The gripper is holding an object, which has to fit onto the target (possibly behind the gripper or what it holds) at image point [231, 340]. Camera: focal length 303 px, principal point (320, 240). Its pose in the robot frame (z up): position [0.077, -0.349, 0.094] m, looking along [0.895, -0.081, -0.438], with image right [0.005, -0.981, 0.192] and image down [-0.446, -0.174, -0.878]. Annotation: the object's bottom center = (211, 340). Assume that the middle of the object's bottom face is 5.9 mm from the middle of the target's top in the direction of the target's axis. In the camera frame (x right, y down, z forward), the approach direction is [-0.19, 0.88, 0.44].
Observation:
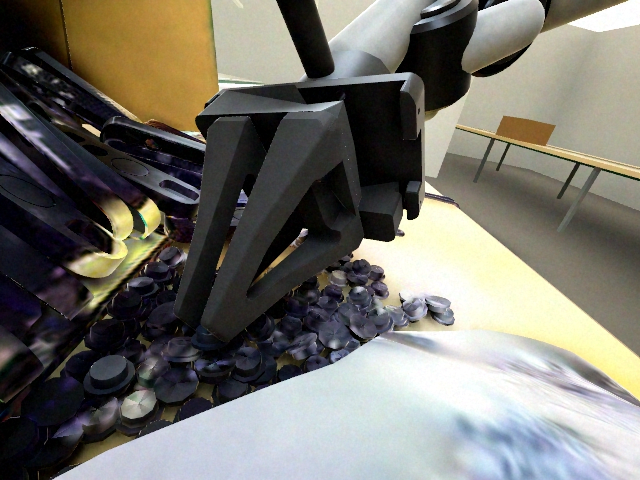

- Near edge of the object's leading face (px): (209, 350)
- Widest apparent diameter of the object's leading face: 40 px
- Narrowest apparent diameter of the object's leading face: 19 px
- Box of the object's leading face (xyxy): [190, 331, 230, 350]
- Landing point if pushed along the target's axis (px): (210, 352)
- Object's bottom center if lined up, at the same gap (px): (232, 329)

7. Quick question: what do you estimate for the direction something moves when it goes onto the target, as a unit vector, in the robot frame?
[0.00, 0.00, -1.00]

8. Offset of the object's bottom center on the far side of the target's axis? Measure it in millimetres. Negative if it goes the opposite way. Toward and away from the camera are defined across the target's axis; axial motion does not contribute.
-5

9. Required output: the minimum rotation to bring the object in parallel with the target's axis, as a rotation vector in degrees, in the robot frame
[7, -16, 0]

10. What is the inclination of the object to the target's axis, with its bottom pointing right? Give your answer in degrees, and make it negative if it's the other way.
+3

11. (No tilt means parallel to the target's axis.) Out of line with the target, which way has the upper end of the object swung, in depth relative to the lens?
Away from the lens

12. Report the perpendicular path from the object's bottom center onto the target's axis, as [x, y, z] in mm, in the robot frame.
[6.9, -5.9, 0.0]

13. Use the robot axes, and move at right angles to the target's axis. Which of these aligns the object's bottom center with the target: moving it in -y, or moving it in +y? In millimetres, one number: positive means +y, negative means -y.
-6
